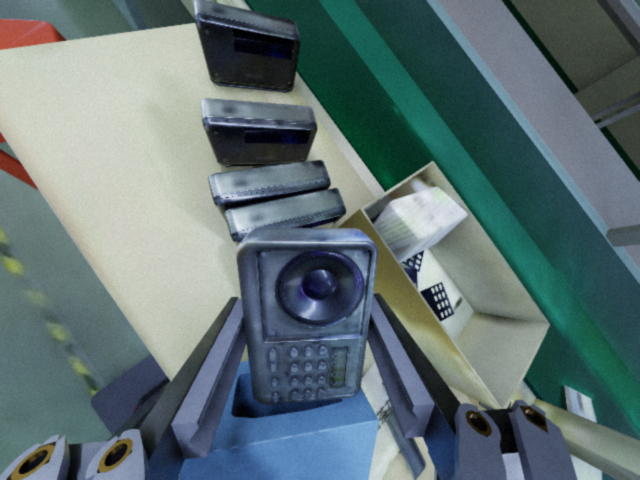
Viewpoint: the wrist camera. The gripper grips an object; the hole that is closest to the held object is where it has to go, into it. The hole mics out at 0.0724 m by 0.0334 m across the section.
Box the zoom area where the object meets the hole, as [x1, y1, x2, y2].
[160, 200, 440, 480]
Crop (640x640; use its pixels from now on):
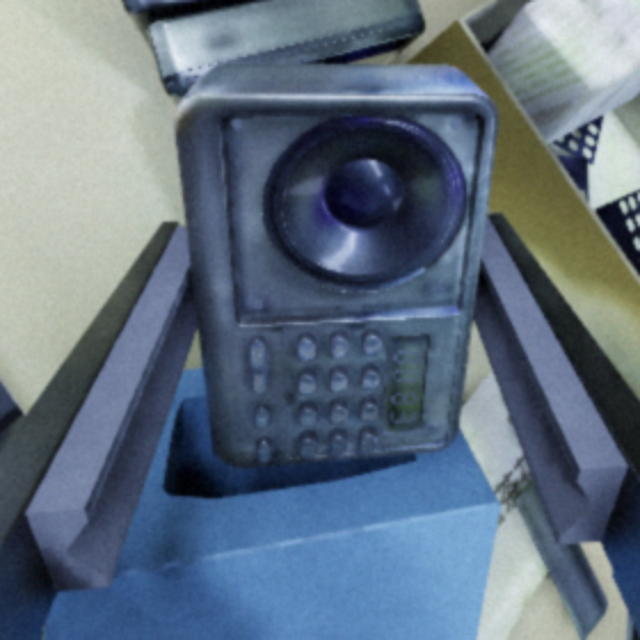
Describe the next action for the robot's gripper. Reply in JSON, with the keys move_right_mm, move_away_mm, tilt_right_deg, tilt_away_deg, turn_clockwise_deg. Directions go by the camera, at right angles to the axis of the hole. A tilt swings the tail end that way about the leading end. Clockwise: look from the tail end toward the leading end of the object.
{"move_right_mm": -12.1, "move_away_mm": -1.4, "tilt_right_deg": 6, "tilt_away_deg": 12, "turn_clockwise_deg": -9}
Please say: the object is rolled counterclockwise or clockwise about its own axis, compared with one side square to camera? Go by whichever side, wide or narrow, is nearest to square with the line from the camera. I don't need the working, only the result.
Counterclockwise
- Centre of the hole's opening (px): (295, 431)
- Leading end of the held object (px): (336, 415)
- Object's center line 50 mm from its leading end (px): (337, 285)
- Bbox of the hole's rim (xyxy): [157, 379, 423, 507]
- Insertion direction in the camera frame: [-0.13, 0.99, 0.10]
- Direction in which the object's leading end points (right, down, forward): [-0.03, 0.95, 0.30]
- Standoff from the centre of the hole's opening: 5.8 mm
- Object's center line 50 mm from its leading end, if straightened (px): (357, 264)
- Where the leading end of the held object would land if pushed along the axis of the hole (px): (334, 432)
